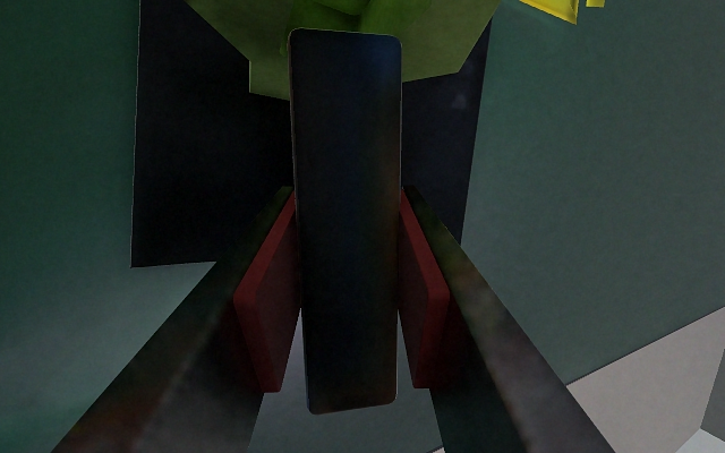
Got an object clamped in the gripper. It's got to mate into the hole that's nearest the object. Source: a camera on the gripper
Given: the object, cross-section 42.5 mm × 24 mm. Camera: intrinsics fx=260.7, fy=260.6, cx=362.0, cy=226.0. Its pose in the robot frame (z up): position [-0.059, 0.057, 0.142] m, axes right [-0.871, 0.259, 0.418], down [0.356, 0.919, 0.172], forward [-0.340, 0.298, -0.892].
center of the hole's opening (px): (340, 33)
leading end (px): (339, 69)
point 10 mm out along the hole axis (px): (338, 75)
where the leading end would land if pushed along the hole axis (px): (341, 42)
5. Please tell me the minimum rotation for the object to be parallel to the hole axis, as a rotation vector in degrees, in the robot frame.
[-1, 0, -5]
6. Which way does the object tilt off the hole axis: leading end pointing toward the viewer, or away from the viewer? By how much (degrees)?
toward, 1°
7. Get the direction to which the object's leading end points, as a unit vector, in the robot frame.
[-0.28, -0.96, -0.02]
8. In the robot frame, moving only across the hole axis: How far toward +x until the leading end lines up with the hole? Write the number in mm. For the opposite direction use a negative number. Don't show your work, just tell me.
1.4
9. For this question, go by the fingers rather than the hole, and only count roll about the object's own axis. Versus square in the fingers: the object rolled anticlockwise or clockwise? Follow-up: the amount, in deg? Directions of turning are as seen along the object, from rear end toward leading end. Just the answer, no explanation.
clockwise, 8°
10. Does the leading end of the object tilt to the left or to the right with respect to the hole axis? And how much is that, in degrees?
left, 5°
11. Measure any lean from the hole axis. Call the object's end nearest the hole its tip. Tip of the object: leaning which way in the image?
Left
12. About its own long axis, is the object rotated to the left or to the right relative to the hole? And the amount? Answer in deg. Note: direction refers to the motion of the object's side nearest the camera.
left, 15°
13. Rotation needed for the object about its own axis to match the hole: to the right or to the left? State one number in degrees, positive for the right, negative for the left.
15
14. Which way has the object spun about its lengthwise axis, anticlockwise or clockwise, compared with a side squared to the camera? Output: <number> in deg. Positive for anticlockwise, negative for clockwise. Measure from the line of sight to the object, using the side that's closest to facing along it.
-5
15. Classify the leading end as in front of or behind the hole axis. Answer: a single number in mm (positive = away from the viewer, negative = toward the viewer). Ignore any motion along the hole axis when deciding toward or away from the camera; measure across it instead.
4.1
